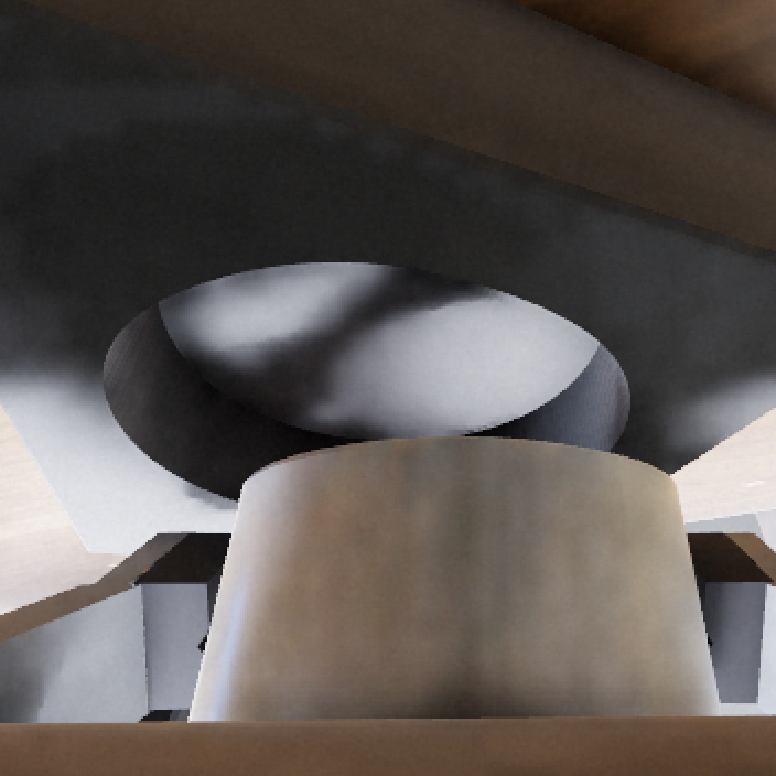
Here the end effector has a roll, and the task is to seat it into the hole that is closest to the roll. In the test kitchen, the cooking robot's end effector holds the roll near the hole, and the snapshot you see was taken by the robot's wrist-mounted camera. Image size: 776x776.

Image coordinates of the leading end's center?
(462, 508)
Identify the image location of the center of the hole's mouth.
(384, 440)
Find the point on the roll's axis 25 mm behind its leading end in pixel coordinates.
(460, 692)
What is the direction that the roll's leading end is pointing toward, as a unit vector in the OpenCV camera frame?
[-0.02, -0.85, 0.52]
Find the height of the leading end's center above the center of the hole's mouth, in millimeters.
4.3 mm
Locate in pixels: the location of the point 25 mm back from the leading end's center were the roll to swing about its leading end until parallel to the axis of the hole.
(464, 691)
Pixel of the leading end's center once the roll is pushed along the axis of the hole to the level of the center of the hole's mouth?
(461, 483)
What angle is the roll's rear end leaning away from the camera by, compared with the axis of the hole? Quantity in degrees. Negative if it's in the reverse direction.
7
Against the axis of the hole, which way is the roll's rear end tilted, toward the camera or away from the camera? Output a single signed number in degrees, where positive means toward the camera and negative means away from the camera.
-7
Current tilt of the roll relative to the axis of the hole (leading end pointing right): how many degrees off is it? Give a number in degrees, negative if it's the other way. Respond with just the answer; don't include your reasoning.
1
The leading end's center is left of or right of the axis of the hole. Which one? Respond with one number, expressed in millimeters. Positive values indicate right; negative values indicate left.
12.2
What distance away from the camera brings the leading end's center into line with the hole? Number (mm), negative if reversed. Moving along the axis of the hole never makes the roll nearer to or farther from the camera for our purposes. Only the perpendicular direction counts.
-15.0
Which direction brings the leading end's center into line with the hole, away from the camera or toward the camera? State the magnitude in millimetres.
toward, 15.0 mm
